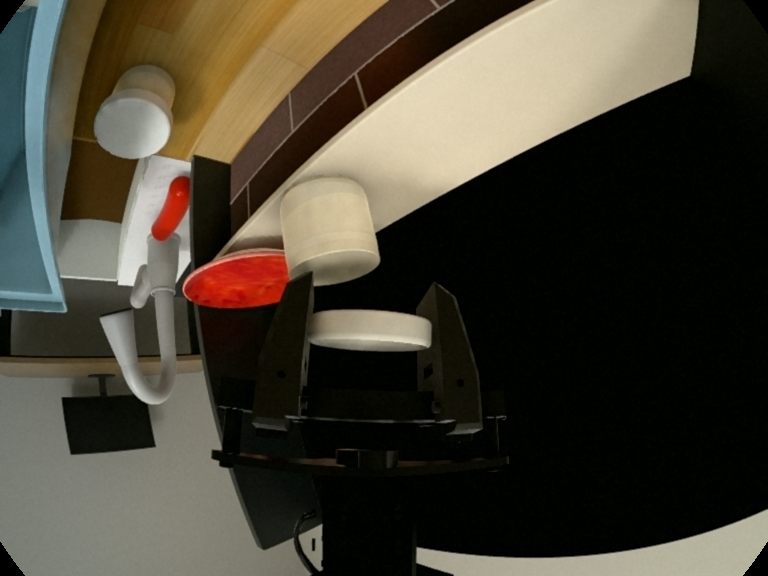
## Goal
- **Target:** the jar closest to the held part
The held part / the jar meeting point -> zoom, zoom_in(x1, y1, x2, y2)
zoom_in(260, 120, 480, 340)
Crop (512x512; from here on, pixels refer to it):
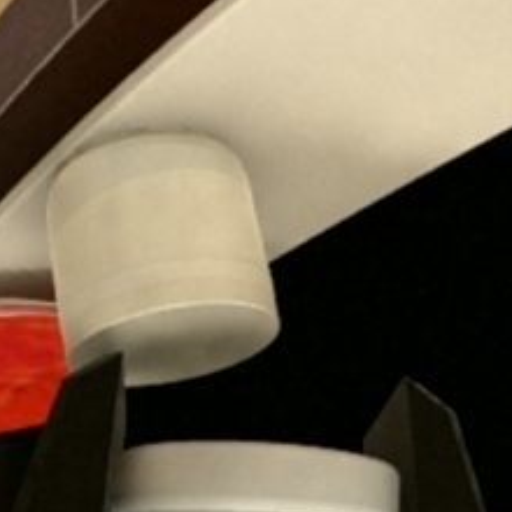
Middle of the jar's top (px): x=174, y=349
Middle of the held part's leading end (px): x=255, y=471
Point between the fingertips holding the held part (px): x=256, y=399
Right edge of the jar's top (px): x=281, y=328
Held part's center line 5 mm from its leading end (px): x=253, y=502
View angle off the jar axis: 71°
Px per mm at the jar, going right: 5.5
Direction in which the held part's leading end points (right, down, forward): [0.04, -0.96, 0.27]
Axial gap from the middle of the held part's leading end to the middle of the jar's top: 26.4 mm
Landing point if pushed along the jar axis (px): x=222, y=317
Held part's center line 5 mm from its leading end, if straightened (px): x=262, y=501

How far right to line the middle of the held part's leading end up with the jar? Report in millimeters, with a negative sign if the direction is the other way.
-9.2

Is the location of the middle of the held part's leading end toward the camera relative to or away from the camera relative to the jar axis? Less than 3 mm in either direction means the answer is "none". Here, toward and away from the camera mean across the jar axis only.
Toward
